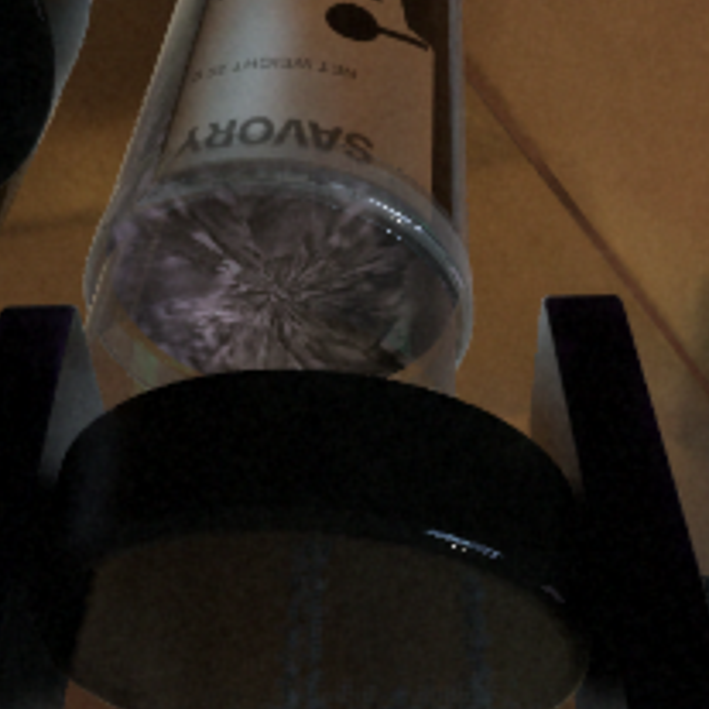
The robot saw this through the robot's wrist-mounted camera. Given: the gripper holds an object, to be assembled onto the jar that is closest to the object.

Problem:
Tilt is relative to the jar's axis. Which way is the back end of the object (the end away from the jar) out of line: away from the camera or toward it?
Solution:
Away from the camera
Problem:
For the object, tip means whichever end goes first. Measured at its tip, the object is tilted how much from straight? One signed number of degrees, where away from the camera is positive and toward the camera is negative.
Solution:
-4°
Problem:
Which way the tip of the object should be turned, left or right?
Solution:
It should be turned to the right.
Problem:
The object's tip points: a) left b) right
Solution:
a
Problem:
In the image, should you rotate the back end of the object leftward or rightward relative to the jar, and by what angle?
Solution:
Leftward, 2°
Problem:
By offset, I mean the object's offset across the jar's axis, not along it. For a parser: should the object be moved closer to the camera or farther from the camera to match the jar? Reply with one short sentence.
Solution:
It should be moved farther from the camera.
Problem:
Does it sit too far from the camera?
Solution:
No.
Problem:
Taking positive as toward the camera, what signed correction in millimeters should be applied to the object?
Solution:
-7 mm
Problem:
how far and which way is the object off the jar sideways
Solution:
6 mm right
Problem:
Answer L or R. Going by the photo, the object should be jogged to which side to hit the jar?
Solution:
L
